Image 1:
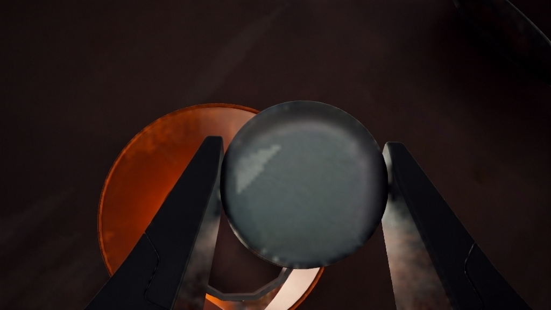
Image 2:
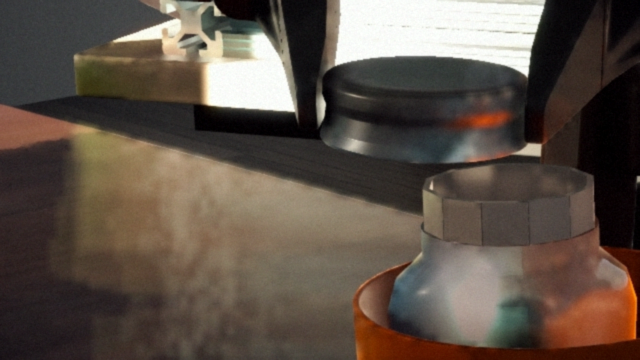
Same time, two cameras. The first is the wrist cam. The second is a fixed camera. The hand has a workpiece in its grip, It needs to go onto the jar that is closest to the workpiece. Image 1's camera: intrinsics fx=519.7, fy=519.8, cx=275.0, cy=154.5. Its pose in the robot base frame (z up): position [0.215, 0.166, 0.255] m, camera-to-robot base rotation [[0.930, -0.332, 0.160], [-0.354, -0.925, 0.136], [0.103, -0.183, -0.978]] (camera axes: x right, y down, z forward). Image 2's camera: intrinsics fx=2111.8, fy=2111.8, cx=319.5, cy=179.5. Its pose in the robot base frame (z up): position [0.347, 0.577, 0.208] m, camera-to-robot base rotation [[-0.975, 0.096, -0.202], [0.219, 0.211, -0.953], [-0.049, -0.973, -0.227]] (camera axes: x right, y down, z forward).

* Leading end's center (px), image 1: (300, 188)
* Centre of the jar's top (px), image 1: (238, 236)
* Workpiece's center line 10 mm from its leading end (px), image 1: (303, 182)
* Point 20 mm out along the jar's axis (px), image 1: (241, 234)
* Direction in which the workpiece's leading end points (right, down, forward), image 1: [-0.04, 0.20, 0.98]
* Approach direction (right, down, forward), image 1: [-0.10, 0.18, 0.98]
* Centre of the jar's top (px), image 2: (508, 182)
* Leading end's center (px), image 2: (424, 138)
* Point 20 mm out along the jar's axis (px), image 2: (505, 87)
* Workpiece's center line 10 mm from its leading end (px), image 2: (425, 89)
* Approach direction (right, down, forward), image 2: [0.05, 0.97, 0.23]
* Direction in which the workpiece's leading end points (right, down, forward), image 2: [-0.01, 0.97, 0.26]
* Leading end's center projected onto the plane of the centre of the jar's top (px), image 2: (426, 197)
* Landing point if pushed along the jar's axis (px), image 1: (294, 193)
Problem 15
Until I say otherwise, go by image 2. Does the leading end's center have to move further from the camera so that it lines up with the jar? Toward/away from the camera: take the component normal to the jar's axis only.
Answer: Yes
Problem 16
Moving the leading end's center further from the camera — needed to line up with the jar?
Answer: Yes
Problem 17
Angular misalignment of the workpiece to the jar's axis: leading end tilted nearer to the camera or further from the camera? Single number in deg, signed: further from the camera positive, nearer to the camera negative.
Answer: 1
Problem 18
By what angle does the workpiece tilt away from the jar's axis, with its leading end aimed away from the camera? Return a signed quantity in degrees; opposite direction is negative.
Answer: 1
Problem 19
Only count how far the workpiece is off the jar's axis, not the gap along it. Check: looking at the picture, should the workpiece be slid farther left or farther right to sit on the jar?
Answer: Farther right
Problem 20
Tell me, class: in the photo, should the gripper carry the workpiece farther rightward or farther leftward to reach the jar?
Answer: It should carry it farther rightward.
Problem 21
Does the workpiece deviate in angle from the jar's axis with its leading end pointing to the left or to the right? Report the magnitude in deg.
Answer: 4° left
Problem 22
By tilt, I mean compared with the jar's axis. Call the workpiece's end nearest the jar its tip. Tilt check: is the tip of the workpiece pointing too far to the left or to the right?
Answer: left
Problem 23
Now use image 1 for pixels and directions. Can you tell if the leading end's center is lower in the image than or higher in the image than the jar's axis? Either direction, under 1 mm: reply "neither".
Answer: Higher
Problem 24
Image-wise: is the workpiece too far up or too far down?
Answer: Too far up
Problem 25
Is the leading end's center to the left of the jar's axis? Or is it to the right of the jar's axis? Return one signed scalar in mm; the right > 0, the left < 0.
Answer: 15.9
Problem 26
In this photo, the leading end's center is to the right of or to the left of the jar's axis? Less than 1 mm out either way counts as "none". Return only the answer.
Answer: Right
